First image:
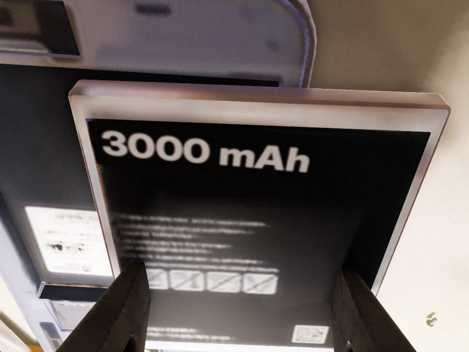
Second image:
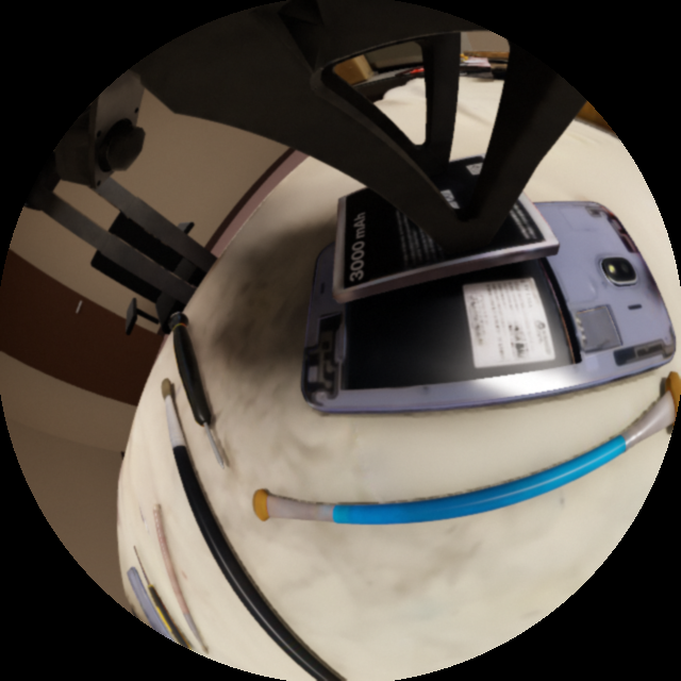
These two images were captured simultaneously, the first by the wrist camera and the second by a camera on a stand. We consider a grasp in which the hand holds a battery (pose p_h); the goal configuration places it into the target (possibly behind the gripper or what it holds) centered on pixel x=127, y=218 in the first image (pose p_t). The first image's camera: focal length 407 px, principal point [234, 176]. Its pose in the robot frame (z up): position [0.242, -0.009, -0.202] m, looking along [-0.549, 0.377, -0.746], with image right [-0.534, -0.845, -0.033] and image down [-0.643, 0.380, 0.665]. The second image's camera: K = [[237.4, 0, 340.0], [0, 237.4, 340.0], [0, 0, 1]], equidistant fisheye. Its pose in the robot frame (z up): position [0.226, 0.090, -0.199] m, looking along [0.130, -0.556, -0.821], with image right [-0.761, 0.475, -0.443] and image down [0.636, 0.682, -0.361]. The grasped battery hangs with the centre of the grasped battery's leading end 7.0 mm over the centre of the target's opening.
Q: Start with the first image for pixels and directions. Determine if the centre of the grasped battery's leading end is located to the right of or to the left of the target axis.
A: right
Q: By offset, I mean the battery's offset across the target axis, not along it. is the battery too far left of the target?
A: no
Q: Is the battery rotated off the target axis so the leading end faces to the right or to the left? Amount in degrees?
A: 1° right
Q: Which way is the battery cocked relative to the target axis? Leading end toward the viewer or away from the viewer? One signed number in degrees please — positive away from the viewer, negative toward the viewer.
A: 4
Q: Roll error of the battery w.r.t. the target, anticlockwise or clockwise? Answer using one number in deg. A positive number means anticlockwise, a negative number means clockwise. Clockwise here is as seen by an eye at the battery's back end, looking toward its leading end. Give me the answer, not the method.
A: 2
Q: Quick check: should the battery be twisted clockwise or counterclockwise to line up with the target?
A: clockwise
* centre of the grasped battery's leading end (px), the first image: [247, 244]
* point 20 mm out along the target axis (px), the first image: [105, 289]
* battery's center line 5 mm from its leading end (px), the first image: [247, 261]
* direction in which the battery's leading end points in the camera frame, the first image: [0.03, -0.62, 0.79]
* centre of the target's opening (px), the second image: [451, 284]
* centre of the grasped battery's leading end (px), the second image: [429, 215]
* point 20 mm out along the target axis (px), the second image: [445, 244]
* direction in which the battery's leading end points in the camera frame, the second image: [0.50, 0.35, 0.79]
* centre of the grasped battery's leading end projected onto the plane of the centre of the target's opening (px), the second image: [432, 228]
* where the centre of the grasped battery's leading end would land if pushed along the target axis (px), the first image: [248, 221]
